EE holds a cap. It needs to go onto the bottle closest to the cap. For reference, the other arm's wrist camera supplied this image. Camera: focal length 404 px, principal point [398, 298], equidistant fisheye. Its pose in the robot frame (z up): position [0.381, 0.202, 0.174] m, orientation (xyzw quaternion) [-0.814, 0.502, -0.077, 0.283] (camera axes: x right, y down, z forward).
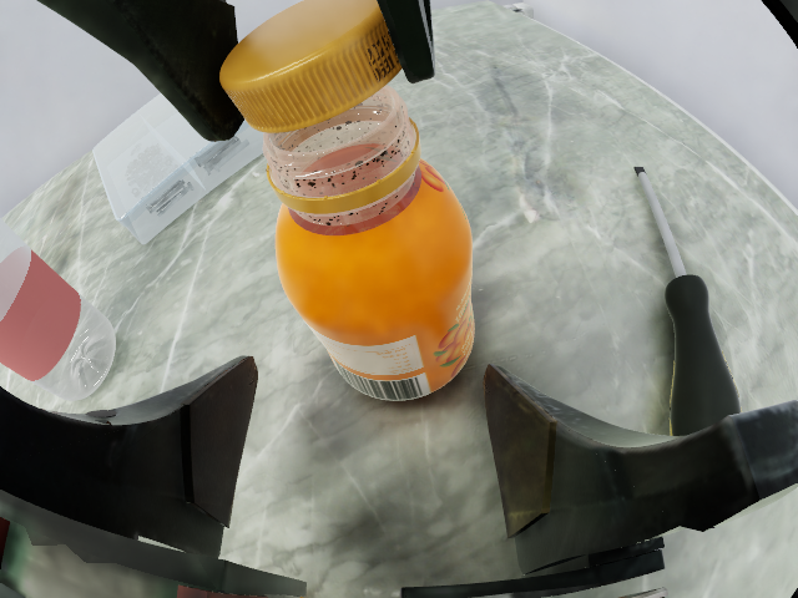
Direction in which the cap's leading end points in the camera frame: [0.30, 0.43, 0.85]
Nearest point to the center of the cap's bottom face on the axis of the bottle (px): [316, 72]

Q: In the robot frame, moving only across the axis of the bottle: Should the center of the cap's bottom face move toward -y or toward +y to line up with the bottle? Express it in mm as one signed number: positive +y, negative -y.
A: 2
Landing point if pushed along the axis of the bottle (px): [336, 112]

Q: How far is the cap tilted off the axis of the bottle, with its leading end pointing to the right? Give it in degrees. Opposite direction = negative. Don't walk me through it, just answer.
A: 10

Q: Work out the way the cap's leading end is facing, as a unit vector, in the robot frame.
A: [0.16, -0.08, -0.98]
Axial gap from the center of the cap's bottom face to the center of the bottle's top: 11 mm
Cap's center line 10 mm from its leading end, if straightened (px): [311, 32]

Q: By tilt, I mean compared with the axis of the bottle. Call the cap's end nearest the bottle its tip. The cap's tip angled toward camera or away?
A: away

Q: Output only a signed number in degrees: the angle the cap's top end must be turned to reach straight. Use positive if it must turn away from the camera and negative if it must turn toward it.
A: 4
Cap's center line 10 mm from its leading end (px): [304, 36]
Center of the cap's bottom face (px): [323, 72]

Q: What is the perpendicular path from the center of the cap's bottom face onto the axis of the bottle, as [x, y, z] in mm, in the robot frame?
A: [-0.3, 1.9, 0.0]

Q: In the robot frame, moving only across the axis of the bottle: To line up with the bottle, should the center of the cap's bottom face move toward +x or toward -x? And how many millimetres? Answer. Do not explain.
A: 0 mm

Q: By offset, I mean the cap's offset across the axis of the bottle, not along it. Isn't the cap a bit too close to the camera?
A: Yes

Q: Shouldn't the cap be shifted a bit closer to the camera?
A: No
